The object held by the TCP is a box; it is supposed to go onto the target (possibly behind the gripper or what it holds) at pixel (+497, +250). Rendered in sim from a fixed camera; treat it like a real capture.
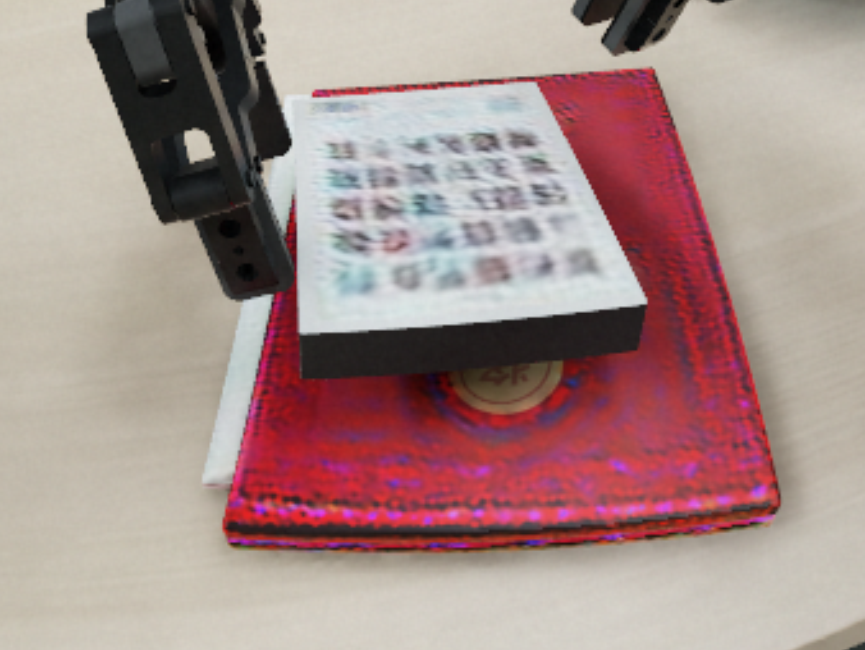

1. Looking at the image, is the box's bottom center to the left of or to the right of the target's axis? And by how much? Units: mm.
18.1 mm left
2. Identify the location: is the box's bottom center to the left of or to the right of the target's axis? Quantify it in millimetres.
18.1 mm left
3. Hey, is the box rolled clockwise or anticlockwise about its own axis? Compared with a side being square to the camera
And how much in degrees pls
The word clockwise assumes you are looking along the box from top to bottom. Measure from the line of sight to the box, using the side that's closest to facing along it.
9.8° anticlockwise
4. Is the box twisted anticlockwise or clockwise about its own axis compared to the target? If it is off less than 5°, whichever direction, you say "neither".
anticlockwise
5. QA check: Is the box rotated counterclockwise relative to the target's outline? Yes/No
Yes
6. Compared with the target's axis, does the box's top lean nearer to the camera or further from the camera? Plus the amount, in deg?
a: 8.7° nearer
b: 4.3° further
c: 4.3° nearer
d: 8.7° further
d
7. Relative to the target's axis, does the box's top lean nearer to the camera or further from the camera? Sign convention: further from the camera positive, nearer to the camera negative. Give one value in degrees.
8.7
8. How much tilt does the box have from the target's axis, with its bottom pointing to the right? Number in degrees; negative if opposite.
-4.4
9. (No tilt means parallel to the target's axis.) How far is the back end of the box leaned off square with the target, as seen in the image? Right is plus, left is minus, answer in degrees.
4.4°
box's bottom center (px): (443, 226)
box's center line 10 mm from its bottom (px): (444, 201)
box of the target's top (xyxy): [218, 61, 785, 529]
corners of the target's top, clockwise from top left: (311, 88), (653, 61), (785, 507), (218, 529)
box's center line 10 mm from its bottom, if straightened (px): (442, 204)
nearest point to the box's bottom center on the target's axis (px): (496, 218)
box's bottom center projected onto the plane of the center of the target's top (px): (445, 258)
